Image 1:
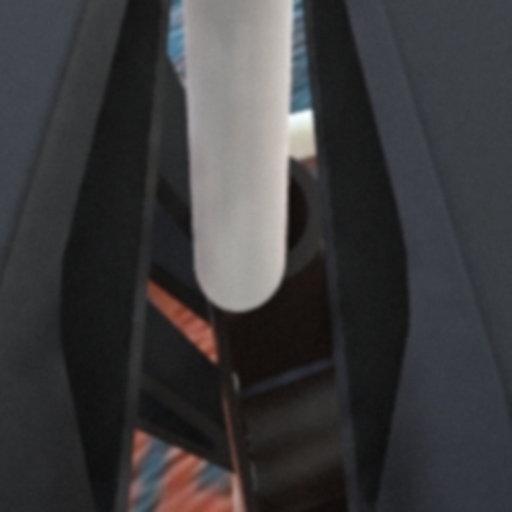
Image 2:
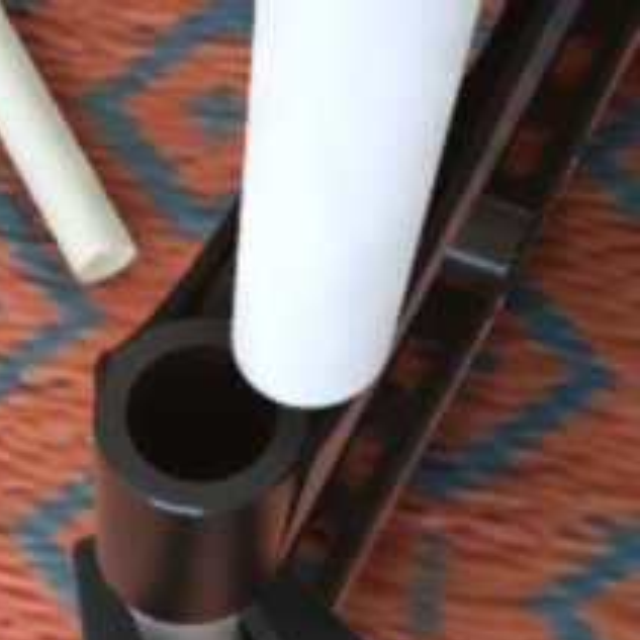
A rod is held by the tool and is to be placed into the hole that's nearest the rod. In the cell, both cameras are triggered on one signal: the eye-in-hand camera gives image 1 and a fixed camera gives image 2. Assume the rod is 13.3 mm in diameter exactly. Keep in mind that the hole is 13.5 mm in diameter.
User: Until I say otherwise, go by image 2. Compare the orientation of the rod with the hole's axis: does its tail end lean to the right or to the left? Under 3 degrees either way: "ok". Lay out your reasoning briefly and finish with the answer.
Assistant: Lower end at (310, 336)
50 mm back along its center line: (361, 32)
If it were straight, that would be at (379, 18)
The difference has a component of 16.0 px to the left
At about 16.17 px/mm, that's 16.0 / 16.17 = 1.0 mm
Its tail end leans asin(1.0 / 50) = 1° that way, so its lower end points to the right
Answer: ok
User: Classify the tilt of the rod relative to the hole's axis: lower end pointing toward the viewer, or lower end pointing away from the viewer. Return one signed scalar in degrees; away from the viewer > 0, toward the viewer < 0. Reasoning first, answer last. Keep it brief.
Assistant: If it were straight, the rod would be seen about 24° from end-on
It's seen about 23° from end-on
Its tail end leans 24 - 23 = 1° toward the viewer, so its lower end points away from the viewer
Answer: 1
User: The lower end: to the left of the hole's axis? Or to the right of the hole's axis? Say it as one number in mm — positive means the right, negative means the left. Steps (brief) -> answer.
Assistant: Lower end at (310, 336), hole at (201, 413)
Gap along the axis ≈ 6.4 mm
Pushed straight in, it lands at (304, 365)
Its miss has a component of 94.6 px to the right
Scale that way ≈ 11.36 px/mm
Offset = 94.6 / 11.36 = 8.3 mm
Answer: 8.3
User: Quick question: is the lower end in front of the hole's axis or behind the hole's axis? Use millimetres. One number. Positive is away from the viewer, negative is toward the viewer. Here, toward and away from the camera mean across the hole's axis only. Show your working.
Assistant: Image 2: lower end at (310, 336), hole at (201, 413)
Image 1: lower end at (239, 259), hole at (266, 212)
Let g be the gap along the axis, d the offset away from image 2's camera, and s the offset to the right in image 2
s ≈ 8.3 mm
In image 2 it looks 7.4 mm out along the axis: 0.37 g + 0.93 d - 0.05 s = 7.4
In image 1 it looks -5.7 mm out along the axis: 0.43 g - 0.76 d - 0.48 s = -5.7
Solving: g = 6.4 mm, d = 5.9 mm
Answer: 5.9
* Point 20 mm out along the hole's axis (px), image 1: (266, 142)
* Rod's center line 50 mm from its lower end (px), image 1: (238, 46)
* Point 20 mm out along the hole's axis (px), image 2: (210, 322)
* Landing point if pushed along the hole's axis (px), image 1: (240, 280)
